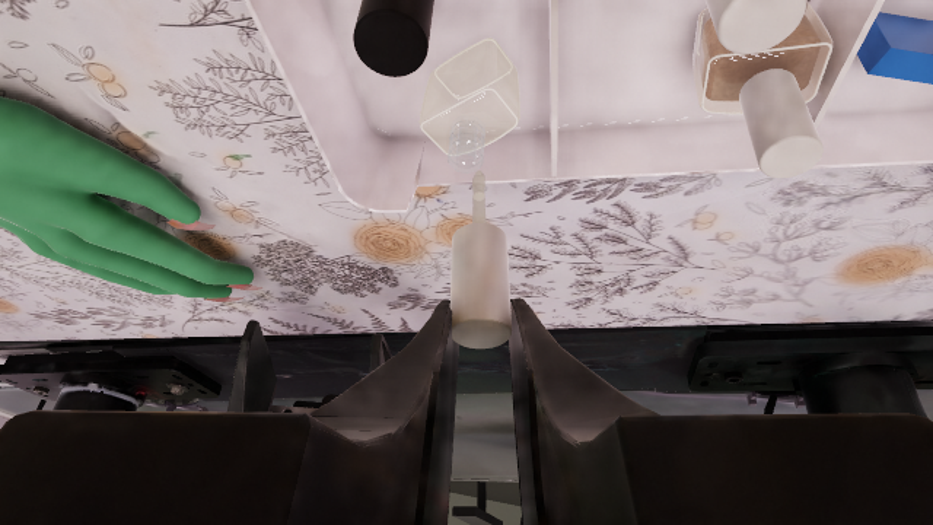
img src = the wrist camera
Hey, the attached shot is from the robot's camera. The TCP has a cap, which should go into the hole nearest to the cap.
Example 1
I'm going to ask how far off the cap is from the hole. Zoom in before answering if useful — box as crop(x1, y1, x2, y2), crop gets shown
crop(420, 110, 570, 260)
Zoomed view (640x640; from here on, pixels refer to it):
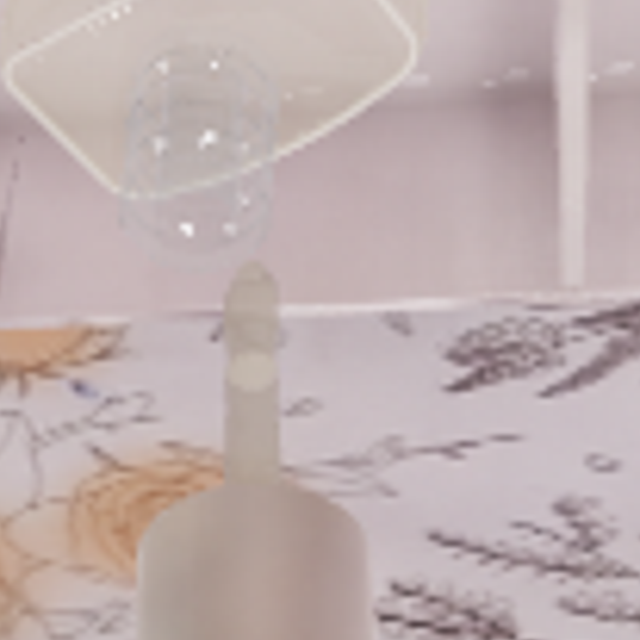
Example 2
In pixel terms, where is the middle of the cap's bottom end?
(250, 271)
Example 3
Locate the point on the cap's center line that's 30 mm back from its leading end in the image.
(254, 593)
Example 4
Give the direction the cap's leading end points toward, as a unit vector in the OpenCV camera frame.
[0.00, -0.80, 0.60]
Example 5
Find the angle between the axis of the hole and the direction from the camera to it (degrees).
46 deg
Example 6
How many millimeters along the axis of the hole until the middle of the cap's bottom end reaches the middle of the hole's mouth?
4.6 mm
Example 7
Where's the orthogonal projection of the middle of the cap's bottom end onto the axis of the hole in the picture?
(189, 271)
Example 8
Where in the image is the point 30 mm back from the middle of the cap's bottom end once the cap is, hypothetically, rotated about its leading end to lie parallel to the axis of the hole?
(227, 610)
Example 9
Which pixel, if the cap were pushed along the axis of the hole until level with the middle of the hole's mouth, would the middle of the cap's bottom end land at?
(253, 224)
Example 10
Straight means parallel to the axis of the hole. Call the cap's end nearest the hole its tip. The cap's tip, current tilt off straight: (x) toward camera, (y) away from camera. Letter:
y
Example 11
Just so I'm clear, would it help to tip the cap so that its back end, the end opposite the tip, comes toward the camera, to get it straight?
No
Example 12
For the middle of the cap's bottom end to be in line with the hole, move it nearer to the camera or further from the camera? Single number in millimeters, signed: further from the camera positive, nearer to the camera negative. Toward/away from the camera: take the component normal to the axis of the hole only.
0.5
